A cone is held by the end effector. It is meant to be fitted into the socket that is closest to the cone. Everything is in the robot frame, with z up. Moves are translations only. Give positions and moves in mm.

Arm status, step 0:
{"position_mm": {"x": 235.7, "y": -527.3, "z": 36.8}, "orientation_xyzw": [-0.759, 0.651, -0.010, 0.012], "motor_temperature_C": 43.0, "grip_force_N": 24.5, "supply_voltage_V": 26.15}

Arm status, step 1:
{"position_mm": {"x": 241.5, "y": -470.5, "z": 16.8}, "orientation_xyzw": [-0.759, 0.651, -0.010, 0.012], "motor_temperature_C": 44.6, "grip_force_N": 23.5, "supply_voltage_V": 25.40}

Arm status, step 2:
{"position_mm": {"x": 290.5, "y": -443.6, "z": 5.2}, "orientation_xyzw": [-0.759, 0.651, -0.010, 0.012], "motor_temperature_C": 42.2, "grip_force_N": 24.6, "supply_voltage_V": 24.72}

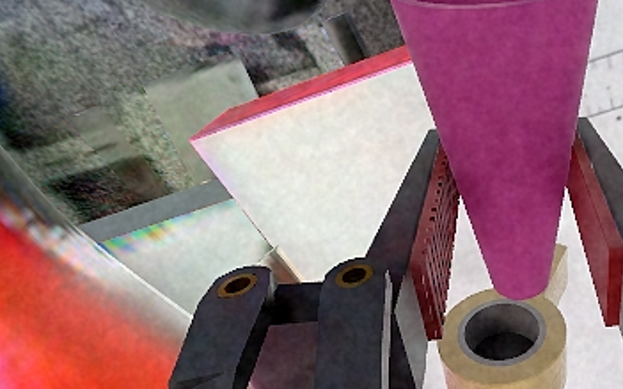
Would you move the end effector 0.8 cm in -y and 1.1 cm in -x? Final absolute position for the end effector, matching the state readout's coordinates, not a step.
{"x": 279.5, "y": -451.6, "z": 5.2}
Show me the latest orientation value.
[-0.759, 0.651, -0.010, 0.012]
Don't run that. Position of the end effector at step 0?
{"x": 235.7, "y": -527.3, "z": 36.8}
